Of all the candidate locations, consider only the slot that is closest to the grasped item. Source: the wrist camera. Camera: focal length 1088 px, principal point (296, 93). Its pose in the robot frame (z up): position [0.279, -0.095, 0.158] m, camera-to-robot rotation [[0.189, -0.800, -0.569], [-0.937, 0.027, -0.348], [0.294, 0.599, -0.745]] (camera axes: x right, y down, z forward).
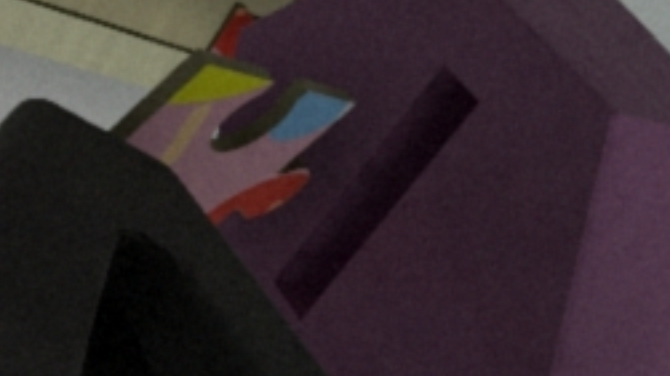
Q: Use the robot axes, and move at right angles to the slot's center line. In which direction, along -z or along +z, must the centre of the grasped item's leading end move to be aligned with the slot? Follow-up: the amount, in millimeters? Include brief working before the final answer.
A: Move down in the image ≈ 0.6 mm, along [-0.76, 0.11, 0.65]
Move farther from the camera ≈ -9.0 mm, along [-0.53, 0.47, -0.70]
z: 0.6 × 0.65 + -9.0 × -0.7 = 6.7 mm
Answer: +z, 6.7 mm
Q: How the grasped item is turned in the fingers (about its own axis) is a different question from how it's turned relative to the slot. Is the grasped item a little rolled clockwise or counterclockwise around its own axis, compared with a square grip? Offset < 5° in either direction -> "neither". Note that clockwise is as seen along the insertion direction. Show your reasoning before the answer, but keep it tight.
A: Across its leading end, its midline runs from (286, 182) to (294, 194)
Square in the fingers, that would run from (286, 182) to (295, 193)
So it's rolled about 1° clockwise
Answer: neither
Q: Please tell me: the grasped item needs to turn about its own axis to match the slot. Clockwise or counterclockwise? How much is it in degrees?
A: counterclockwise, 7°
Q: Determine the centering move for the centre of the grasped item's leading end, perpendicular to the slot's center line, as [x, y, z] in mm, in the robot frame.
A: [4.4, -4.2, 6.7]
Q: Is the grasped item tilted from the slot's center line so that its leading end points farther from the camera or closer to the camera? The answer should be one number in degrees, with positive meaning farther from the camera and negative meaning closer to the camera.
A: 15
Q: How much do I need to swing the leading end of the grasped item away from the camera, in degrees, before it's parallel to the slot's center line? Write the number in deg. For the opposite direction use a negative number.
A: -15
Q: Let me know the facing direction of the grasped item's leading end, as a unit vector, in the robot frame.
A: [-0.50, -0.73, -0.47]
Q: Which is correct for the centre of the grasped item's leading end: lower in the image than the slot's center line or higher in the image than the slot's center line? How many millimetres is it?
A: higher, 0.6 mm
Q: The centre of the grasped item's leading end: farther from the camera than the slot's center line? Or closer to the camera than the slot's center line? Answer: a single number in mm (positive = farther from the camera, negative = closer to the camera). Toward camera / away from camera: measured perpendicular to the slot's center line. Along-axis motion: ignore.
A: 9.0
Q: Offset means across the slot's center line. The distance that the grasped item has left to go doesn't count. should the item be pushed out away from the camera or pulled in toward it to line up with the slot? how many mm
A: pulled in toward the camera, 9.0 mm
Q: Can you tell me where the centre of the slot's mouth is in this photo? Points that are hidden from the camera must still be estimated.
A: (369, 197)
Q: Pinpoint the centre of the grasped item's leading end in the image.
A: (290, 188)
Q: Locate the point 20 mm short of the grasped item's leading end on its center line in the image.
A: (198, 182)
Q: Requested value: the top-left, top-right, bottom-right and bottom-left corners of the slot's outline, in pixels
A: (444, 63), (479, 102), (300, 321), (273, 280)
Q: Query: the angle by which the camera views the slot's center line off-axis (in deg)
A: 38°
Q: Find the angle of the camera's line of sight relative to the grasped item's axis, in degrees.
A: 27°
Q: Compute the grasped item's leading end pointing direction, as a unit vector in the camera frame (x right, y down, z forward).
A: [0.45, 0.10, 0.89]
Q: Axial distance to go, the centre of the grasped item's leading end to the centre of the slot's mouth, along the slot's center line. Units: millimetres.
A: 3.0 mm
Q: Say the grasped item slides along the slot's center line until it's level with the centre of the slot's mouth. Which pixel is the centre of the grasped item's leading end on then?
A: (308, 189)
